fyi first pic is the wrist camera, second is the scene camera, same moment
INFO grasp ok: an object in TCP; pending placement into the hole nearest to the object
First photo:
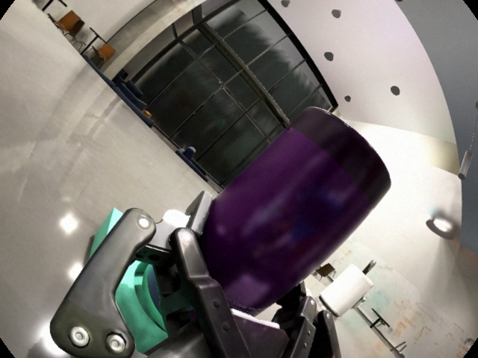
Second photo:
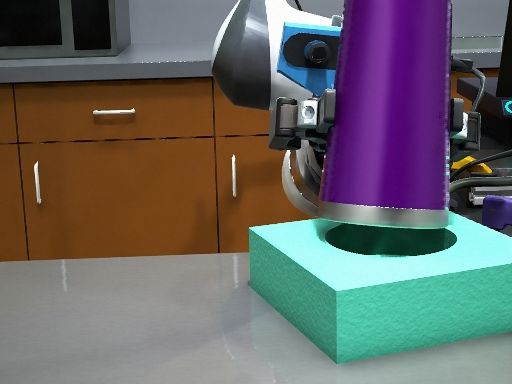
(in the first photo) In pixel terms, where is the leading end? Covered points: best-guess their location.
(189, 296)
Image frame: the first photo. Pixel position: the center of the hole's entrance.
(178, 296)
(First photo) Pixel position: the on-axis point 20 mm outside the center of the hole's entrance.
(193, 284)
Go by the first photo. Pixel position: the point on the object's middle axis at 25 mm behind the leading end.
(206, 283)
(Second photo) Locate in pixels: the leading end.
(382, 222)
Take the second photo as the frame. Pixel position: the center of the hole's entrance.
(390, 236)
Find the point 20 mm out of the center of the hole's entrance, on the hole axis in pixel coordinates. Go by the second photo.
(390, 206)
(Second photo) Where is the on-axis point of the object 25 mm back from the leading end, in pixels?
(384, 183)
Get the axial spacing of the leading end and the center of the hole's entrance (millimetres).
9.0
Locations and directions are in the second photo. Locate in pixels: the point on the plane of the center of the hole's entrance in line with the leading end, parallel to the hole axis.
(382, 235)
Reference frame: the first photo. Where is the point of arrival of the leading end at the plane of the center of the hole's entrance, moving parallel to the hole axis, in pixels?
(182, 301)
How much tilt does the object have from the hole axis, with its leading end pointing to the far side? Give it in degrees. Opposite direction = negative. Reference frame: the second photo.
-12
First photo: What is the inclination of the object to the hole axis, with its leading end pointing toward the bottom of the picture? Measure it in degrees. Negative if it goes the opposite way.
-1
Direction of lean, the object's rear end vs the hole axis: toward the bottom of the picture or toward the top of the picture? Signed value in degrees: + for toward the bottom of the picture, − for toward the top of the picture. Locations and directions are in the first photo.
1
